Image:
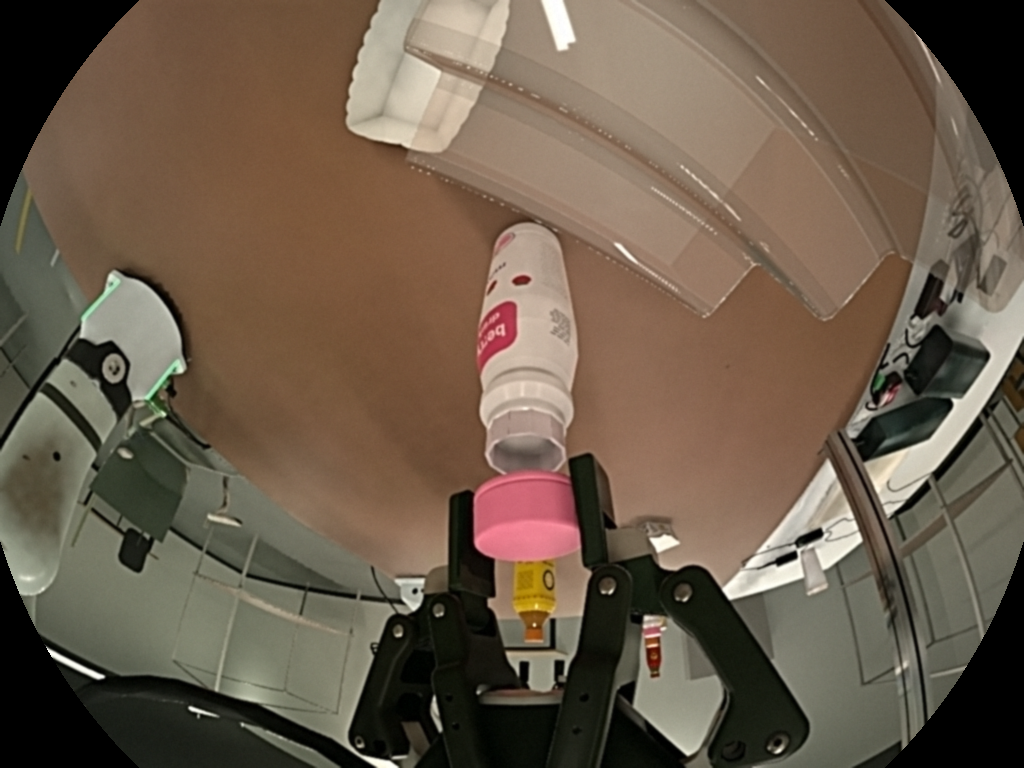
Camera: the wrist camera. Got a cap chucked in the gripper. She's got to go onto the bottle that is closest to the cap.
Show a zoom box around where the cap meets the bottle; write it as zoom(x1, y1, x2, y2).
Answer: zoom(470, 350, 690, 570)
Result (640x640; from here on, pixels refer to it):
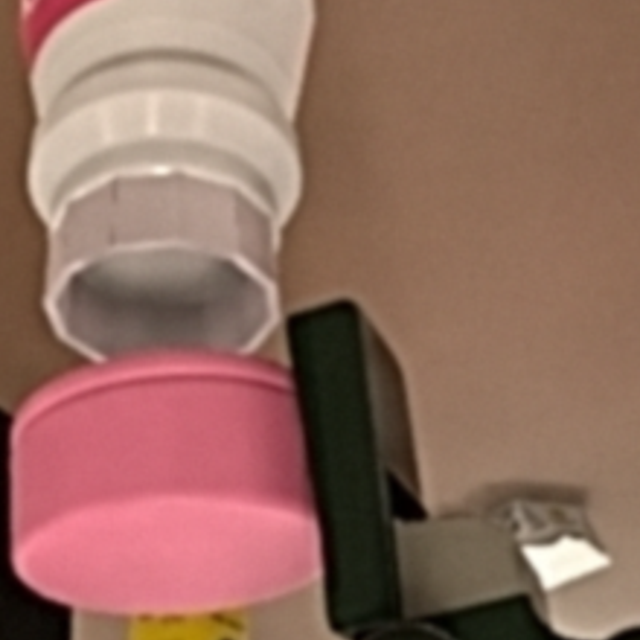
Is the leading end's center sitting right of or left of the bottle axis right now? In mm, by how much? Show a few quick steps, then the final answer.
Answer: Leading end at (170, 427), bottle at (162, 312)
Gap along the axis ≈ 22.9 mm
Pushed straight on, it lands at (172, 280)
Its miss has a component of 9.0 px right
Scale that way ≈ 7.13 px/mm
Offset = 9.0 / 7.13 = 1.3 mm
Final answer: 1.3 mm right
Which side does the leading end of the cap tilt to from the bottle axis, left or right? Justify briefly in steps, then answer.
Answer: Leading end at (170, 427)
10 mm back along its center line: (175, 499)
If it were straight, that would be at (169, 498)
The difference has a component of 6.0 px right
At about 8.34 px/mm, that's 6.0 / 8.34 = 0.7 mm
Its rear end leans asin(0.7 / 10) = 4° that way, so its leading end points left
Final answer: left
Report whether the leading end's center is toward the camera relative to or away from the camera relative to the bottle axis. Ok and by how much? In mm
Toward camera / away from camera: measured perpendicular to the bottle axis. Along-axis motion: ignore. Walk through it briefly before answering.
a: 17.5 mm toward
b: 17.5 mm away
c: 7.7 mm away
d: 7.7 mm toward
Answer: Leading end at (170, 427), bottle at (162, 312)
Gap along the axis ≈ 22.9 mm
Pushed straight on, it lands at (172, 280)
Its miss has a component of 31.6 px toward the camera
Scale that way ≈ 4.09 px/mm
Offset = 31.6 / 4.09 = 7.7 mm
Final answer: d
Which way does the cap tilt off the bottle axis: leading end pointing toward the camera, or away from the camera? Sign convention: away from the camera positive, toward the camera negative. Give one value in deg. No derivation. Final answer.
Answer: -1
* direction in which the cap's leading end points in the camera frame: [-0.04, -0.70, 0.71]
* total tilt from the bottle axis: 4 degrees
